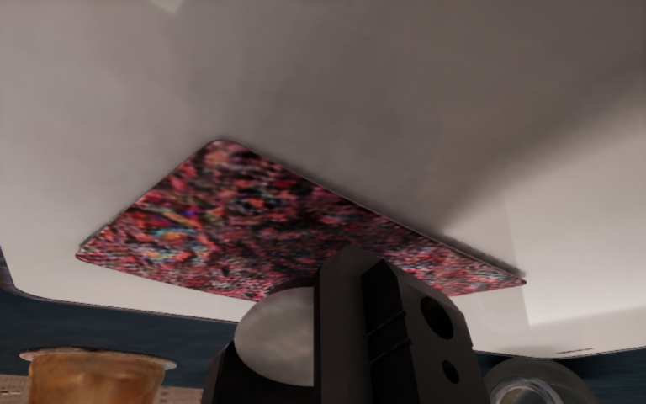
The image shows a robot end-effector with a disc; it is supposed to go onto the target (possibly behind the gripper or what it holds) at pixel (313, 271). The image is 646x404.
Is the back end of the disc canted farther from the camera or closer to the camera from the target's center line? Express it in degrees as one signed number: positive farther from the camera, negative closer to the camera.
-22

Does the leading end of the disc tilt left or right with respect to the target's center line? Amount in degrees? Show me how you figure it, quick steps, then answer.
Leading end at (312, 308)
10 mm back along its center line: (312, 353)
If it were straight, that would be at (311, 361)
The difference has a component of 0.4 px right
At about 5.42 px/mm, that's 0.4 / 5.42 = 0.1 mm
Its back end leans asin(0.1 / 10) = 1° that way, so its leading end points left
Answer: 1° left

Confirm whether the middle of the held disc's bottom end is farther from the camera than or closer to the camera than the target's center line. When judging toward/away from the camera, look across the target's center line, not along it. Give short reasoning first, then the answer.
Leading end at (312, 308), target at (313, 271)
Gap along the axis ≈ 8.8 mm
Pushed straight on, it lands at (314, 265)
Its miss has a component of 6.0 px closer to the camera
Scale that way ≈ 1.54 px/mm
Offset = 6.0 / 1.54 = 3.9 mm
Answer: closer
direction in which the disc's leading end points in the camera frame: [0.00, -0.65, 0.76]
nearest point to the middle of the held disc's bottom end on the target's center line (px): (312, 312)
